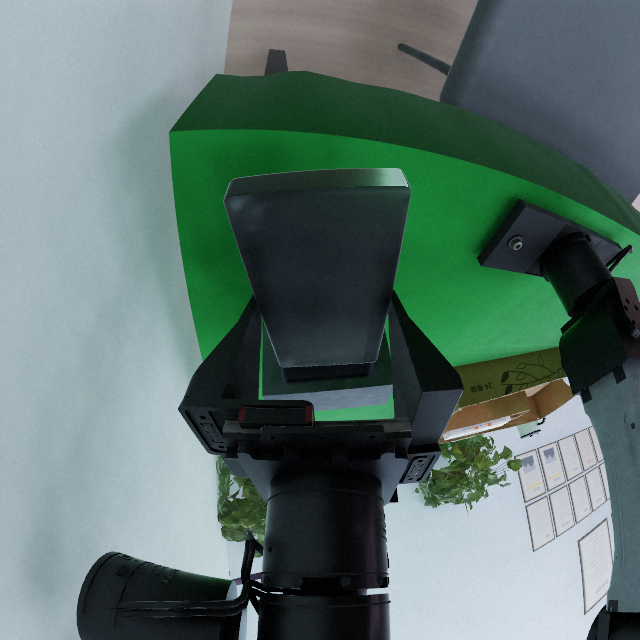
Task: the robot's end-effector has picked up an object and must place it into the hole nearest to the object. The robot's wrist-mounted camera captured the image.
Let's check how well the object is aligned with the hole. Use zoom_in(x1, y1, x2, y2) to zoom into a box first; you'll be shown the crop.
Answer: zoom_in(170, 140, 460, 430)
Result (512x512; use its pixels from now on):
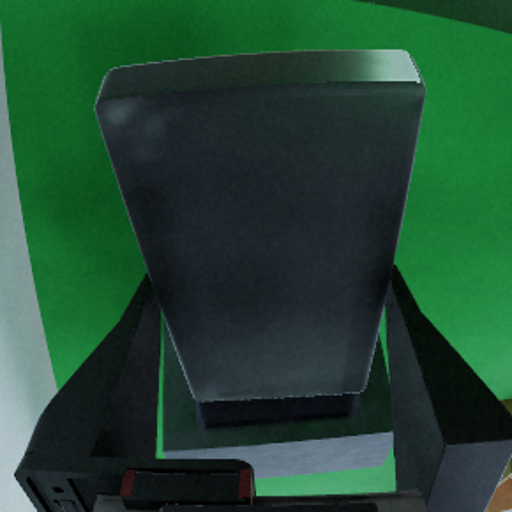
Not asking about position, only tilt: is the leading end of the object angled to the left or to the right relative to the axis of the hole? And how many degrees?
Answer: 1.3° right
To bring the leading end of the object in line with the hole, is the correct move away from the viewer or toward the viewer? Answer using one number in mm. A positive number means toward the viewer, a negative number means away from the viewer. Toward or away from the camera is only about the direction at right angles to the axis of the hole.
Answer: 3.3
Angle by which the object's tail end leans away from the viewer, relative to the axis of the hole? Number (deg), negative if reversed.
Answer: 0.0
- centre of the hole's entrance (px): (278, 404)
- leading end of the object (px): (278, 382)
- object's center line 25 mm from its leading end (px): (277, 355)
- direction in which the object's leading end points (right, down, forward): [0.05, 0.55, 0.84]
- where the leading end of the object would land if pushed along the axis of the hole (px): (279, 398)
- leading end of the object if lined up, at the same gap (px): (278, 388)
